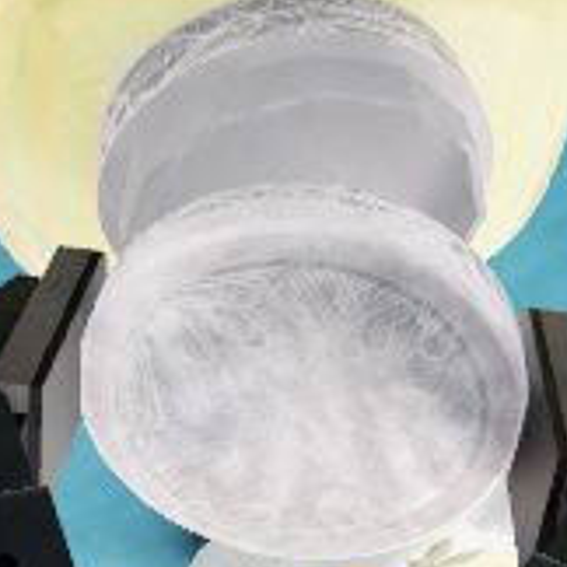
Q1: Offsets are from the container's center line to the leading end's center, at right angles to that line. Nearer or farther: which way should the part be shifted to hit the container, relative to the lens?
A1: Nearer

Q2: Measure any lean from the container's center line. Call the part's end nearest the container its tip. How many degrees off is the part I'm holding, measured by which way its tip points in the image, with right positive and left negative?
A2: 11.9°

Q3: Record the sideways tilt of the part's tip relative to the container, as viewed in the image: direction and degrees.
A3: Right, 11.9°

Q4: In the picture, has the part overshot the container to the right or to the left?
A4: It has overshot to the left.

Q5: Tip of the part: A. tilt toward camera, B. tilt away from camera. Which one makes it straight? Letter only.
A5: A

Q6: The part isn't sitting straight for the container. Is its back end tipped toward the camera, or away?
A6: Toward
